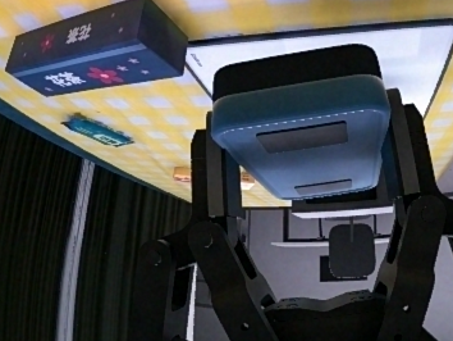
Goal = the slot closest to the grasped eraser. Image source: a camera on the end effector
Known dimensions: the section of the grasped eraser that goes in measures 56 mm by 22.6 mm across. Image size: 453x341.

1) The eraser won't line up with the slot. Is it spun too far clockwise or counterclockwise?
It's spun 5° too far counterclockwise.
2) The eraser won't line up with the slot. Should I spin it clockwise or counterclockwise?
Spin it 5° clockwise.
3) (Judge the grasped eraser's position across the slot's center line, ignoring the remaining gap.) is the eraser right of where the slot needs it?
yes
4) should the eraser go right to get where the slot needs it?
no
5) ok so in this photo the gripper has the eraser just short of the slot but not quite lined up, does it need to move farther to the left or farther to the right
farther to the left
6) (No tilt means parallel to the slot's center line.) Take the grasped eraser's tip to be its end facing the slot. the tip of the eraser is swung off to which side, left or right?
left
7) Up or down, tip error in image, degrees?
Down 2°
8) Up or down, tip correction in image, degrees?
Up 2°
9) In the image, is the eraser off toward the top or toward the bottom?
Bottom
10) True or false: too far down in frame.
True
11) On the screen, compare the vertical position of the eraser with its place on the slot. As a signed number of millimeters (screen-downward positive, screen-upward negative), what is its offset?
+9.5 mm
